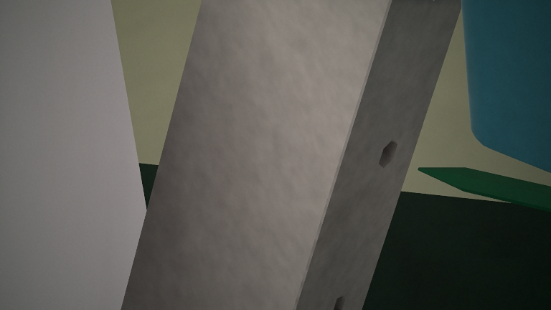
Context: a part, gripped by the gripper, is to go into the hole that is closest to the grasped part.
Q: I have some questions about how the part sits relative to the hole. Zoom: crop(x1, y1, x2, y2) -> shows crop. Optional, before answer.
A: crop(340, 100, 500, 260)
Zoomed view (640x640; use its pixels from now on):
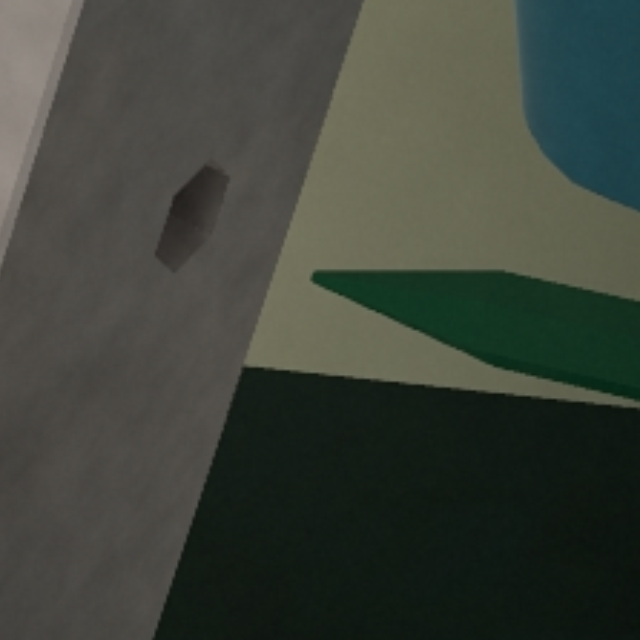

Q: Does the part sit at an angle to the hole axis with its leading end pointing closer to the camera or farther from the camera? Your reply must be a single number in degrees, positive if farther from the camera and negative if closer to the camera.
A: 16

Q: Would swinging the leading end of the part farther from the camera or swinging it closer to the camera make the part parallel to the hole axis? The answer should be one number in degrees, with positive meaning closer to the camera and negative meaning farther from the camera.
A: 16

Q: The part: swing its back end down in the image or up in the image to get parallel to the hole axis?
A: down

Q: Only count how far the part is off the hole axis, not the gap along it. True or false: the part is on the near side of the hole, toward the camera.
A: False

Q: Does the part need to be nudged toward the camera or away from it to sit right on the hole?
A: Toward it
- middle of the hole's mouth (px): (192, 216)
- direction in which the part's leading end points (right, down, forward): [-0.72, -0.17, 0.67]
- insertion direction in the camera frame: [-0.79, -0.41, 0.45]
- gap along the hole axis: 10 mm
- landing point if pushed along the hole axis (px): (207, 223)
